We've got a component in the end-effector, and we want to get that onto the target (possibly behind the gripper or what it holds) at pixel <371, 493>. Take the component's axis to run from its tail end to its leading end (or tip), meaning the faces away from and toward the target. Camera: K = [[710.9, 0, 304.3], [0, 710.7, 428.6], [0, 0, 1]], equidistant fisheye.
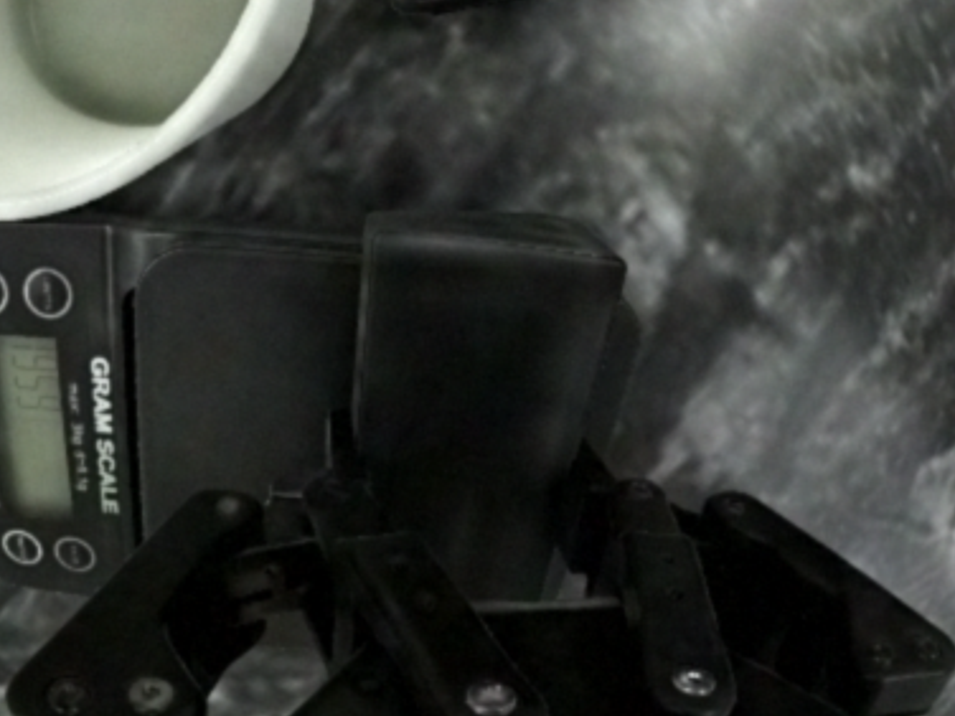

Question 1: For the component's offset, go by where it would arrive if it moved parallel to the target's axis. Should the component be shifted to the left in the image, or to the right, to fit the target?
It should be shifted to the left.

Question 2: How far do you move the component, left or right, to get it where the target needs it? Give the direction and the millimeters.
19.8 mm left

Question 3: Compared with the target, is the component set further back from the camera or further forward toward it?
Further forward

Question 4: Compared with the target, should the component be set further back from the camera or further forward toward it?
Further back

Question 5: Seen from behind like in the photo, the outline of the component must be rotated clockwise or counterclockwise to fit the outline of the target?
clockwise
